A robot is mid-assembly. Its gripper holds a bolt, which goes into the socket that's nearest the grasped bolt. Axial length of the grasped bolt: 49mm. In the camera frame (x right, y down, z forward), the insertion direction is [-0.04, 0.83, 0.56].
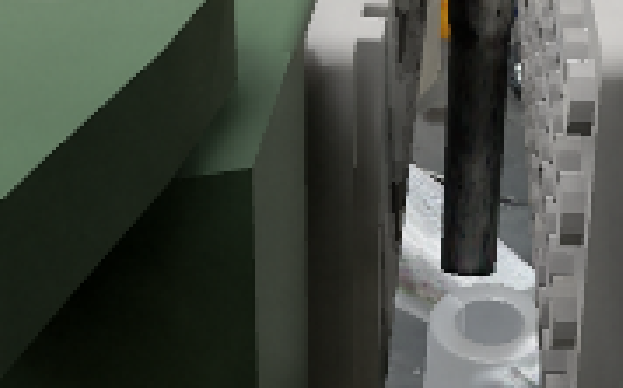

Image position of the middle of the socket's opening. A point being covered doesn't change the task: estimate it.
(490, 320)
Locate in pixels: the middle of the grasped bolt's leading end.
(468, 271)
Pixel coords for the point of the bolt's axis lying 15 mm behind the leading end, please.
(474, 139)
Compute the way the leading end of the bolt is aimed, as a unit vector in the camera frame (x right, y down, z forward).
[-0.03, 0.86, 0.51]
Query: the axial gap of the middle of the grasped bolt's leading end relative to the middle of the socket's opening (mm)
3.6
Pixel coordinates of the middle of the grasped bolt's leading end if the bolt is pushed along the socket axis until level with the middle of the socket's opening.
(466, 299)
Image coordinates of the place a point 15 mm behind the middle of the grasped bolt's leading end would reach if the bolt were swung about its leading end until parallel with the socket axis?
(476, 145)
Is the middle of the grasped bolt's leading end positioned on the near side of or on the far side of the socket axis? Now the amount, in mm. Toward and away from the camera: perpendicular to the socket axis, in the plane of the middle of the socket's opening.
2.7 mm to the far side
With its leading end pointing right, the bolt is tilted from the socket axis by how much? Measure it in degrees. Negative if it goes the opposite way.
1
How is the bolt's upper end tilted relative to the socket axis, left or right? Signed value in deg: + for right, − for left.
-1
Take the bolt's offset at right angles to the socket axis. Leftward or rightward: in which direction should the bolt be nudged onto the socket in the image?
Rightward
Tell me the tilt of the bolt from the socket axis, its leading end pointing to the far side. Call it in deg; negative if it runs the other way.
-4
